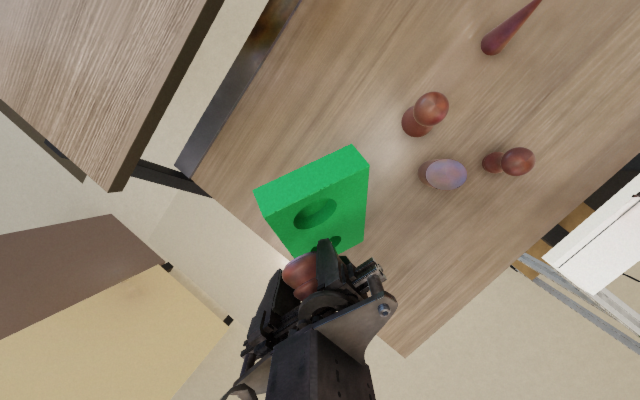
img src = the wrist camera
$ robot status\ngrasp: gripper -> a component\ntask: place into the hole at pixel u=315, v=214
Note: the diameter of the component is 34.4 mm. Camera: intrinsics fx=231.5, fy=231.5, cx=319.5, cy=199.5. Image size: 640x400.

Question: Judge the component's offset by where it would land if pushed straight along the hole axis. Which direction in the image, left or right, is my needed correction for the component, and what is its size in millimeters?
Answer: Right, 24.5 mm
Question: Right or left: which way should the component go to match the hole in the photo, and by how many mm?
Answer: Right, 24.5 mm
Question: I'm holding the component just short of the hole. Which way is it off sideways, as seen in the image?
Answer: Left.
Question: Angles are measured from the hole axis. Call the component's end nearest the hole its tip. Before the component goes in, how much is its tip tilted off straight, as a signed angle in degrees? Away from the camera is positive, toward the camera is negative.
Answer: -4°
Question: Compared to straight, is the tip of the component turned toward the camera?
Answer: Yes
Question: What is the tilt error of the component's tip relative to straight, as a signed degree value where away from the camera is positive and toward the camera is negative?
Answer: -4°
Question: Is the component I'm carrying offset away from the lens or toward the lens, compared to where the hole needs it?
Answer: It's offset away from the lens.
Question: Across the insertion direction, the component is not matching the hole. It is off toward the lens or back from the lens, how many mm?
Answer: Back from the lens, 8.6 mm.
